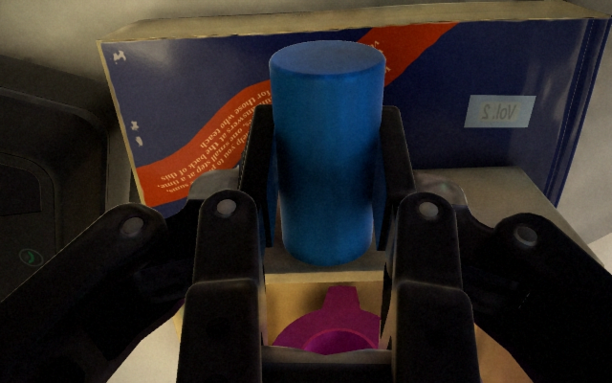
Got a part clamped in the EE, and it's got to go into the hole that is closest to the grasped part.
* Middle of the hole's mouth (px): (338, 362)
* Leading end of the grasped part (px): (327, 237)
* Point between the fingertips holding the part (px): (325, 128)
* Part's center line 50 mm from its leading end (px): (326, 93)
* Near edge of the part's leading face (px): (329, 269)
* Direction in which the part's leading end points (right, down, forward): [0.03, 0.82, 0.57]
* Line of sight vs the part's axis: 49 deg
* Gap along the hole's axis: 60.8 mm
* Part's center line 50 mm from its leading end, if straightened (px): (313, 90)
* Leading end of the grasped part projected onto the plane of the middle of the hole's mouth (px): (338, 357)
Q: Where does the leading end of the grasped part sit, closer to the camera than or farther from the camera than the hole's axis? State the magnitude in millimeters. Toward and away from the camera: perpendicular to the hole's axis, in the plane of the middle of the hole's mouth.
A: Farther, 2.3 mm
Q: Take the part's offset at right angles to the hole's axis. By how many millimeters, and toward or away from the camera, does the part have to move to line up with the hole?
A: 2.3 mm toward the camera.
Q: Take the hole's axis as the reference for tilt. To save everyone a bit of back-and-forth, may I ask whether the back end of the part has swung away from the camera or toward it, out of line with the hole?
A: Toward
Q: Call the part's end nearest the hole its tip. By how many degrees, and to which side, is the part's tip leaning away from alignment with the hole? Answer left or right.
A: 4 degrees, left
